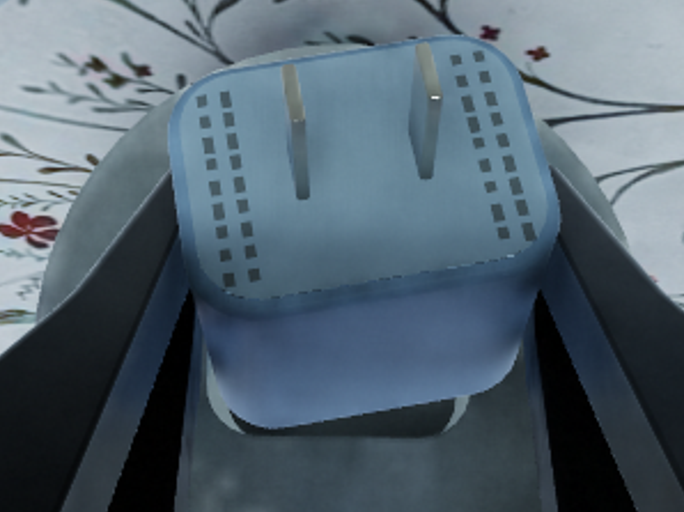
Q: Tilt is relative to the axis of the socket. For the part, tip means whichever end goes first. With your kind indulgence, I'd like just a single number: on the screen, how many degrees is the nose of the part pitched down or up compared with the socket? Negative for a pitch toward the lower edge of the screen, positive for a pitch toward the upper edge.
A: -14°
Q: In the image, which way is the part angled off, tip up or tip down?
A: Tip down
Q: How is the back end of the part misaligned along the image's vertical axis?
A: Tilted up
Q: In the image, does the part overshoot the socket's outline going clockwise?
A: No.
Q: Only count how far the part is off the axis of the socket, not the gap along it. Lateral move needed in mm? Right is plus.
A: -2.8 mm
